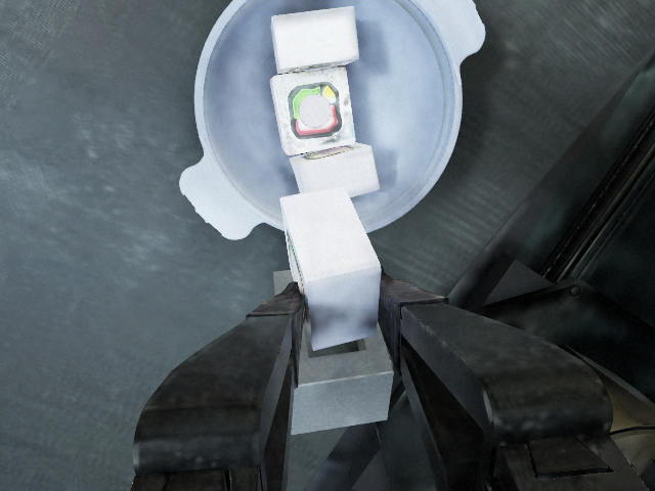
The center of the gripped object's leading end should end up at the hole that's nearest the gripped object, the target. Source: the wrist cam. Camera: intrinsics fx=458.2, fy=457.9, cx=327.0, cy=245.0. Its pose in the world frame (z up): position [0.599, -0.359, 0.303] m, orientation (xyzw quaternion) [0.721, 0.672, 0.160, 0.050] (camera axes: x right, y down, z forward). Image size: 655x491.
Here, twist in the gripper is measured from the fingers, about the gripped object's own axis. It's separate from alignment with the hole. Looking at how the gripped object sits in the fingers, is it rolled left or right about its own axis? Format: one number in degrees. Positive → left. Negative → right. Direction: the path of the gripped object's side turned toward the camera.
-11
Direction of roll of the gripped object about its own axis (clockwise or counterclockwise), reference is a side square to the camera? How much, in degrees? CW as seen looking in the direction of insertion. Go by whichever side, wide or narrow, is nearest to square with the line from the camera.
13° counterclockwise
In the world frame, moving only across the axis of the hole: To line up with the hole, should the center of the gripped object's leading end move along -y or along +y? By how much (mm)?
2.6 mm +y
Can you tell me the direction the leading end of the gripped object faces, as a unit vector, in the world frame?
[0.87, 0.08, -0.49]
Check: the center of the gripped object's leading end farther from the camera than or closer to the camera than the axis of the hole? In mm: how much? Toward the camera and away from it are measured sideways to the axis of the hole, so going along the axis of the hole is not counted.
18.9 mm closer
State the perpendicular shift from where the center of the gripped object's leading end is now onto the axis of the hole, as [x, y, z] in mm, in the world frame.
[-8.3, 2.6, -16.8]
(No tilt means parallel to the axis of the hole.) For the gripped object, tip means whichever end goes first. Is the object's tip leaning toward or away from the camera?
It's leaning away from the camera.
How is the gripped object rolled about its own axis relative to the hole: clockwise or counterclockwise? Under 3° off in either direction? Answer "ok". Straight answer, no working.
Counterclockwise
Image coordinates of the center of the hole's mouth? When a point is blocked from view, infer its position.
(330, 314)
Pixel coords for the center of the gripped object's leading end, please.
(330, 300)
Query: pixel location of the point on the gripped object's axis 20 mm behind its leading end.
(328, 264)
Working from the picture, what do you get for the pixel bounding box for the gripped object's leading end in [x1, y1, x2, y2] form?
[290, 255, 376, 353]
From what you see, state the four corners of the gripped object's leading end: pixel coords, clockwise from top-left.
(290, 267), (344, 255), (376, 337), (313, 353)
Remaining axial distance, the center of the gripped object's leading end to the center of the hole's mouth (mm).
32.6 mm
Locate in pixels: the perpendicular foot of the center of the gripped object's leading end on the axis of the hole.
(328, 263)
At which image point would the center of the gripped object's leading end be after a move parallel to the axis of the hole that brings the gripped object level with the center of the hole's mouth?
(331, 351)
